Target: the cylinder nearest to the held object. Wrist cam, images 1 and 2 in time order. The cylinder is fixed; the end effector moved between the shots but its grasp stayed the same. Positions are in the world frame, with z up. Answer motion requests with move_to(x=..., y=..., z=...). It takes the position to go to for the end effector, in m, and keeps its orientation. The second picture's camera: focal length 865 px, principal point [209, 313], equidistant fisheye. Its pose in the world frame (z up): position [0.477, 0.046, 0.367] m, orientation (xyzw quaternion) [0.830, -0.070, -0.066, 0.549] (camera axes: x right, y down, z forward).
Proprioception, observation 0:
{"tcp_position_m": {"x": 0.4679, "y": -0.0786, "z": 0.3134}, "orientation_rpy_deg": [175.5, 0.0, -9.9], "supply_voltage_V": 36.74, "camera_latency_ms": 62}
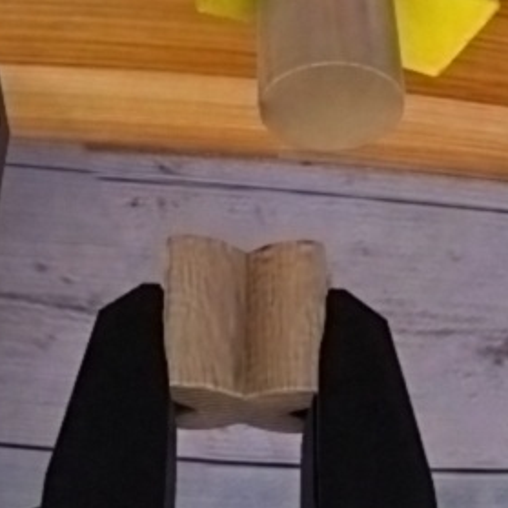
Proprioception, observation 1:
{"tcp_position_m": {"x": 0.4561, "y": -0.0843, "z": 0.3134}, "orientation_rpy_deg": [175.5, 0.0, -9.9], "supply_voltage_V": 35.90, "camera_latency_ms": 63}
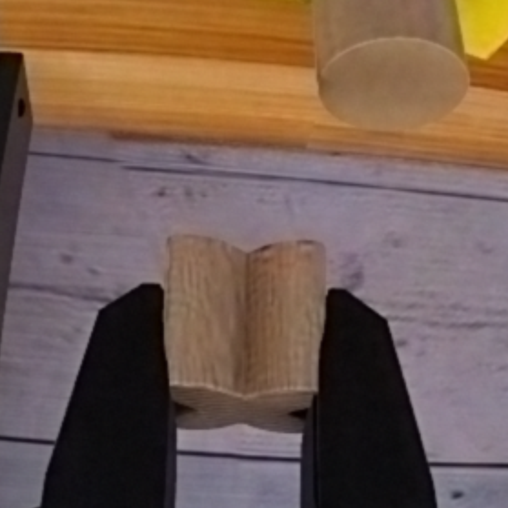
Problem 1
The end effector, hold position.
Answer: move_to(x=0.4561, y=-0.0843, z=0.3134)
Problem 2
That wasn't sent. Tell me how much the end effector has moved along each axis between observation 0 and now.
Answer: {"x": -0.0118, "y": -0.0057, "z": 0.0000}
